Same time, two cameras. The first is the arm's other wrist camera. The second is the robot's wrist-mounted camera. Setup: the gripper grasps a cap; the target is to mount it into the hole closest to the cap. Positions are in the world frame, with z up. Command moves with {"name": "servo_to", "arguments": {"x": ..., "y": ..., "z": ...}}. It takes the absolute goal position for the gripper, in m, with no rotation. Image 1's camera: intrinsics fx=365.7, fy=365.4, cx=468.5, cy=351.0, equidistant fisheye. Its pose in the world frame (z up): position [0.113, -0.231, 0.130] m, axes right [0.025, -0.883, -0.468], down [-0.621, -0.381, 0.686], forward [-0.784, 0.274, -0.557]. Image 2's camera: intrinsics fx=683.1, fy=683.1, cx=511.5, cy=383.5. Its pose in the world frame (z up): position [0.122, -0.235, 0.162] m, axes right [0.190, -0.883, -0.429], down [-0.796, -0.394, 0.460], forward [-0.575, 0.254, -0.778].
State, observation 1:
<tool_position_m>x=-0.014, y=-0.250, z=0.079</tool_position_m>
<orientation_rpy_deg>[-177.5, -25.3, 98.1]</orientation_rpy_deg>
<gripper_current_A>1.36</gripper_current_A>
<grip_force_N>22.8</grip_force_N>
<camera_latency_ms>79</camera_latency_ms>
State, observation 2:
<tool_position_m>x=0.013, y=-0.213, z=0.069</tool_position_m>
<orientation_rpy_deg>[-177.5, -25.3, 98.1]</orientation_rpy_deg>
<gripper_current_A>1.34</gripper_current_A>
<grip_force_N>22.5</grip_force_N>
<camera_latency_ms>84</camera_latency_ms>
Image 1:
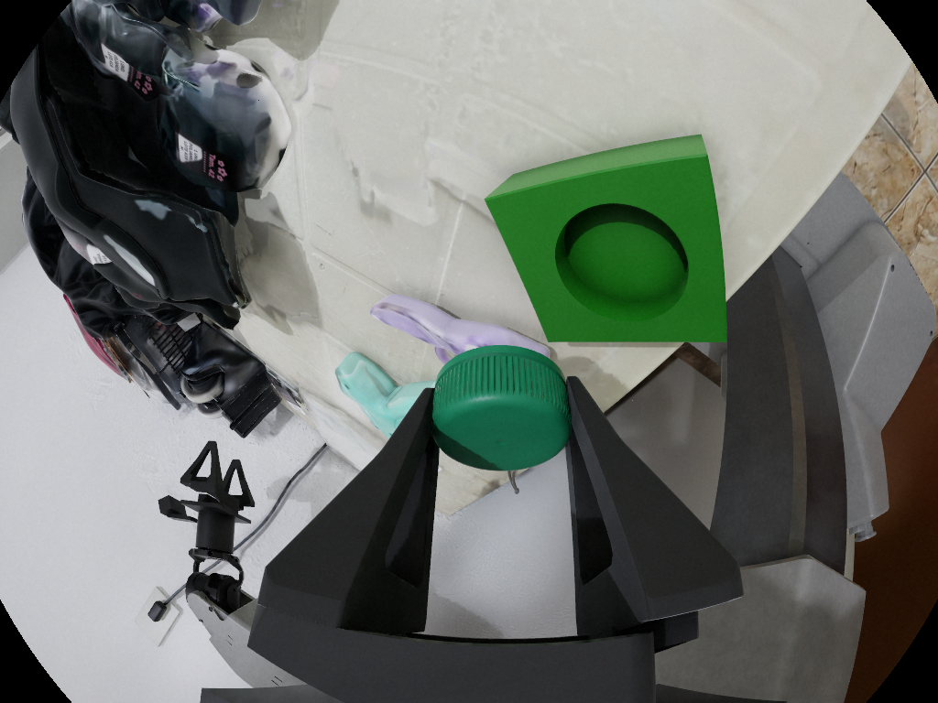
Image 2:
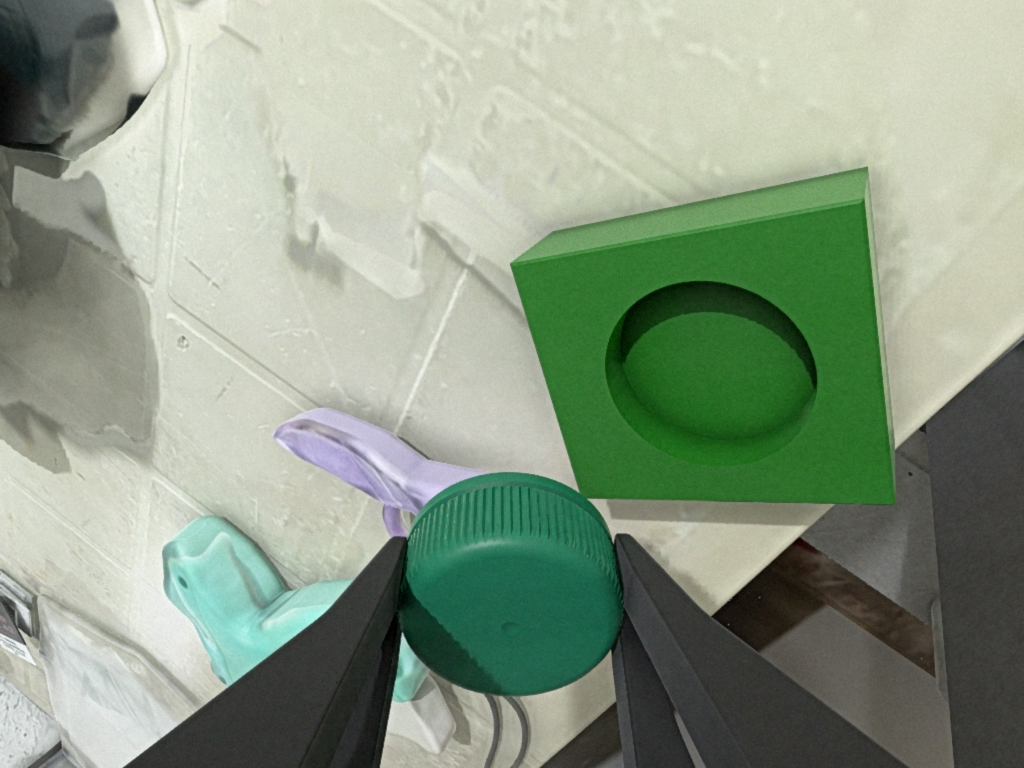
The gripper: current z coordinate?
0.069

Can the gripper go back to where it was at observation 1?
{"name": "servo_to", "arguments": {"x": -0.014, "y": -0.250, "z": 0.079}}

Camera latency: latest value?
84 ms

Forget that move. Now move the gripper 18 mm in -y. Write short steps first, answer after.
Now at x=0.013, y=-0.213, z=0.069
Move by x=0.000, y=-0.018, z=0.000
x: 0.013 + 0.000 = 0.013
y: -0.213 - 0.018 = -0.231
z: 0.069 + 0.000 = 0.069
So: {"name": "servo_to", "arguments": {"x": 0.013, "y": -0.231, "z": 0.069}}
